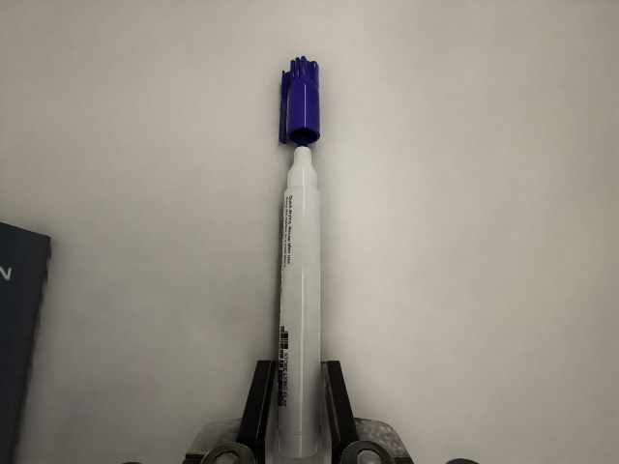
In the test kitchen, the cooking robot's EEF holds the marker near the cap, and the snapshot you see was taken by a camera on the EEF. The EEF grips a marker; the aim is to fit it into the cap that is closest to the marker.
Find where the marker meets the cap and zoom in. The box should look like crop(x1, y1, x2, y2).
crop(270, 90, 370, 190)
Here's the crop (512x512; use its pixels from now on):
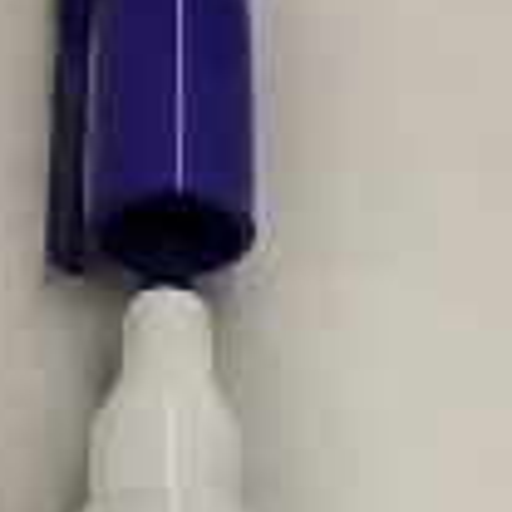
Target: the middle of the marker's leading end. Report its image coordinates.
(168, 240)
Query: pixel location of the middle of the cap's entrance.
(170, 237)
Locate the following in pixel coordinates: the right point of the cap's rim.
(242, 238)
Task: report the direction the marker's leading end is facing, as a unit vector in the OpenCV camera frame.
[0.01, -0.95, 0.32]
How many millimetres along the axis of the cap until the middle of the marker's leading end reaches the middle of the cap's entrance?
1.5 mm
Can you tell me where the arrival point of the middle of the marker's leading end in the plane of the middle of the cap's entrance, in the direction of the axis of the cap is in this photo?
(168, 224)
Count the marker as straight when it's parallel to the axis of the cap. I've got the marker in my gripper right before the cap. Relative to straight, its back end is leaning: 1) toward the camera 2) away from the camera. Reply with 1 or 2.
1
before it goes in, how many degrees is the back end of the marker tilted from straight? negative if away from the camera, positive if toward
+5.1°
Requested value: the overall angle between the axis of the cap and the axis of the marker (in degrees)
5.1
